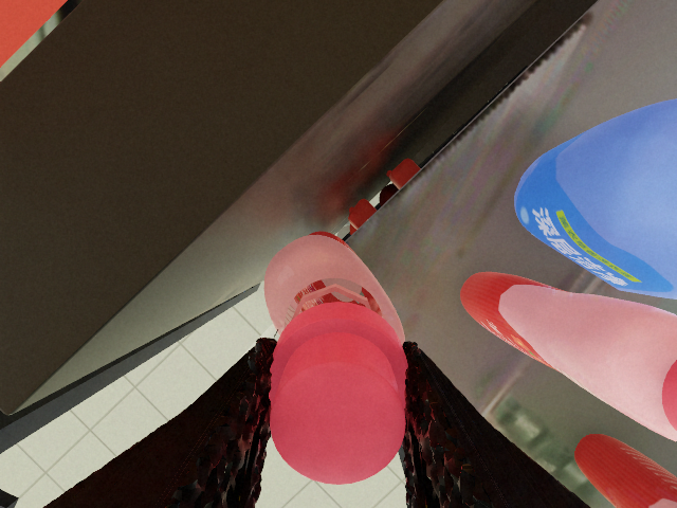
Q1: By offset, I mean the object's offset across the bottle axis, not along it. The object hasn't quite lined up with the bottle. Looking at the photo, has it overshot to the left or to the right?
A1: It has overshot to the right.
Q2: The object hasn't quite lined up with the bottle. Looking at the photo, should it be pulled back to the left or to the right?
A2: It should be pulled back to the left.
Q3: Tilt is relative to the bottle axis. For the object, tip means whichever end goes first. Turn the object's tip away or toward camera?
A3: away
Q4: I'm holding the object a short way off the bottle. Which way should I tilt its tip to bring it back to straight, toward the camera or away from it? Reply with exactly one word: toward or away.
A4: away
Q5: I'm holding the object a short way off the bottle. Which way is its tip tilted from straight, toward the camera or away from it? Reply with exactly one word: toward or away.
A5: toward
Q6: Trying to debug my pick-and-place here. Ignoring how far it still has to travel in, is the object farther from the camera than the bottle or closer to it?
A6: Farther
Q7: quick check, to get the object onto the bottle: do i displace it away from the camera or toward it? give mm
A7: toward the camera, 4.2 mm
